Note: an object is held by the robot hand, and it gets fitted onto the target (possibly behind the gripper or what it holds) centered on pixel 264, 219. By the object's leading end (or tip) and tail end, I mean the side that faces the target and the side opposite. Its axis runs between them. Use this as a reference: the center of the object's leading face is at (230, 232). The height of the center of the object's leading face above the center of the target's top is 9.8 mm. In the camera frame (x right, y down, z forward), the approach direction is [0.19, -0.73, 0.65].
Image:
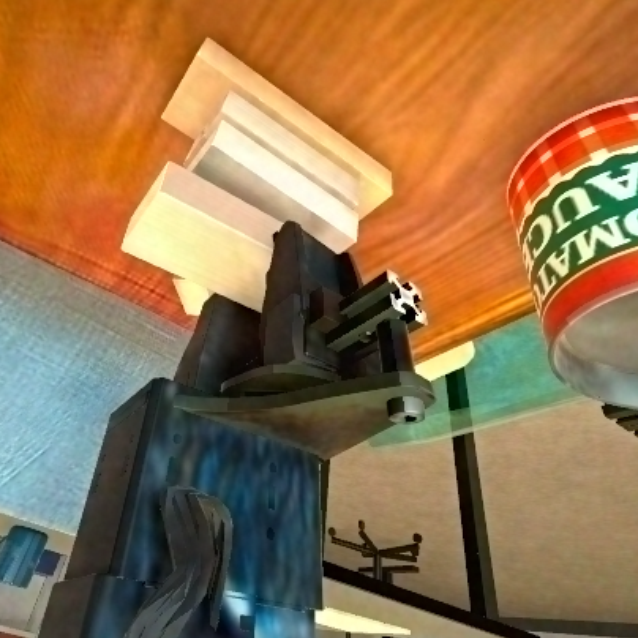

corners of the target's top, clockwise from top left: (211, 142), (358, 241), (305, 280), (170, 198)
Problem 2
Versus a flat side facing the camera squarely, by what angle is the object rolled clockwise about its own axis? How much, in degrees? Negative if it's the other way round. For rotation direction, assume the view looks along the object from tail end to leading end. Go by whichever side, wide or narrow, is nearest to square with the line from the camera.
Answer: 26
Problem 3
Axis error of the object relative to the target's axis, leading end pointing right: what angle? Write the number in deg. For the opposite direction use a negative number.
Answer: -7
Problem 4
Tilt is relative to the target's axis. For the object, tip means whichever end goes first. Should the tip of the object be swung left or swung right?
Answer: It should be swung right.
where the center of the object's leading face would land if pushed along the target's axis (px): (236, 213)
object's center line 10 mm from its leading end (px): (227, 254)
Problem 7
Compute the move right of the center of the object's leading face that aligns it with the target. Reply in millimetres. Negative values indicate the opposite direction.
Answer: 10.0
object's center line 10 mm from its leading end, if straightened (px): (224, 253)
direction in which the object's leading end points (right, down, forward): [0.07, -0.75, 0.66]
